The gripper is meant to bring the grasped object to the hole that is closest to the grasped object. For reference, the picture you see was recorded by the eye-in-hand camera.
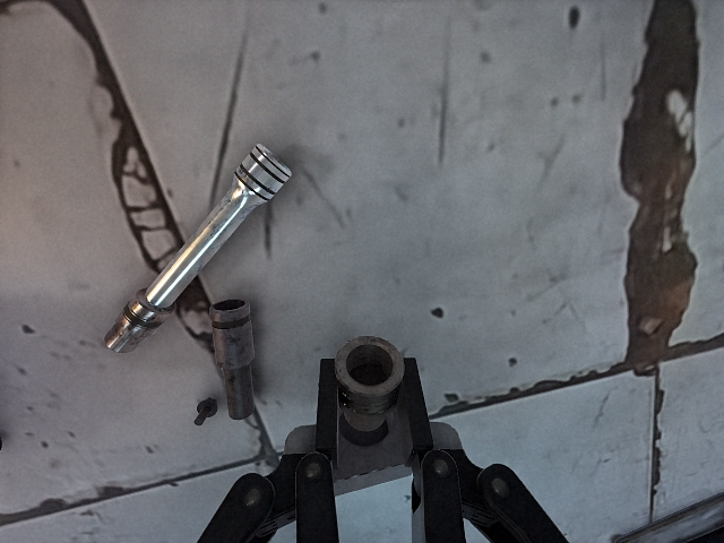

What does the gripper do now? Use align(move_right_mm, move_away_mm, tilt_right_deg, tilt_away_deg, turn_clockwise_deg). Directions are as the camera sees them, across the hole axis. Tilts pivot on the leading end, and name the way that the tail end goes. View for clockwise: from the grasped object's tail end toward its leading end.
align(-0.3, -0.1, 1, -5, 0)

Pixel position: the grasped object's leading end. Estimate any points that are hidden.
[365, 409]

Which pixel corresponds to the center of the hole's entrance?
[364, 413]

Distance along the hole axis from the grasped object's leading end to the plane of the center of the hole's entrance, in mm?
6.0 mm

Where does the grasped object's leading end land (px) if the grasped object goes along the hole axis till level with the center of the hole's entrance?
[364, 413]
